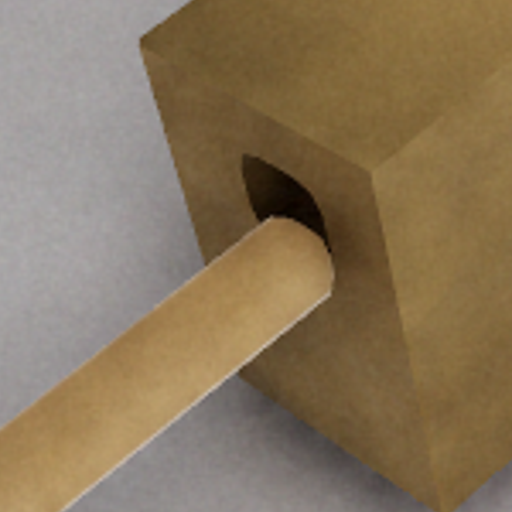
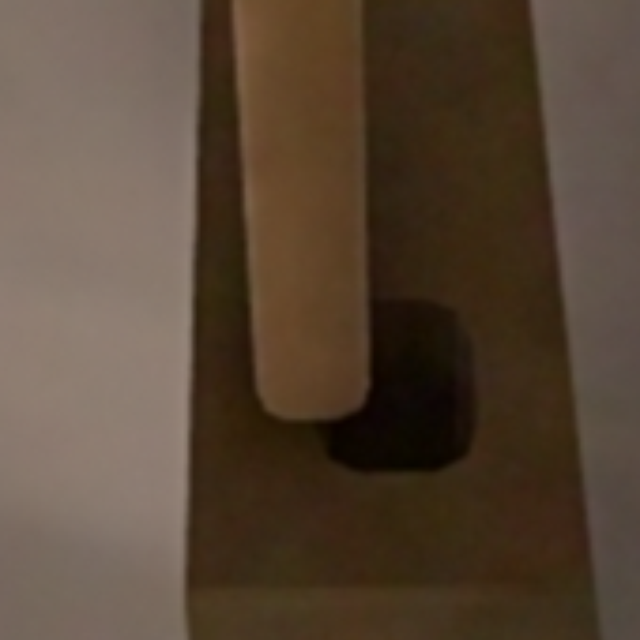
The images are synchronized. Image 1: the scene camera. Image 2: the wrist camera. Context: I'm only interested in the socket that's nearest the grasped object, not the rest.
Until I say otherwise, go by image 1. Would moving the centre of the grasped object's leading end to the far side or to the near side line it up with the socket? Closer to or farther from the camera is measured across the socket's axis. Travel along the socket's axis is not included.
Far side

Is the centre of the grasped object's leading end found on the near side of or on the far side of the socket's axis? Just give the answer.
Near side

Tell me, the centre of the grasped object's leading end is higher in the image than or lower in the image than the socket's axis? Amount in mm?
Lower, 3.7 mm

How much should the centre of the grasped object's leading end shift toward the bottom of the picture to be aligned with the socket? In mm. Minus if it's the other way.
-3.7
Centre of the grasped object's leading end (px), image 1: [308, 249]
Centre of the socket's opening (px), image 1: [285, 210]
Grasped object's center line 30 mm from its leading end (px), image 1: [33, 467]
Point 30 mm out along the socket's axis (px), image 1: [17, 424]
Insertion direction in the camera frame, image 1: [0.74, -0.59, 0.33]
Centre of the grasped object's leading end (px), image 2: [312, 366]
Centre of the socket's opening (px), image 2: [394, 383]
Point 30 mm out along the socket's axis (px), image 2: [391, 87]
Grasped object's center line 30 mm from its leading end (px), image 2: [300, 73]
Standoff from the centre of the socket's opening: 2.2 mm
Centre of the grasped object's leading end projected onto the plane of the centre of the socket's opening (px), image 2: [313, 386]
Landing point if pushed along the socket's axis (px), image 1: [326, 234]

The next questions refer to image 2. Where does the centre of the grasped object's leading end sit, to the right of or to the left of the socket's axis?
Left

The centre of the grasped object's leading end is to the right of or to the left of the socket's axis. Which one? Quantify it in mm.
Left, 5.1 mm
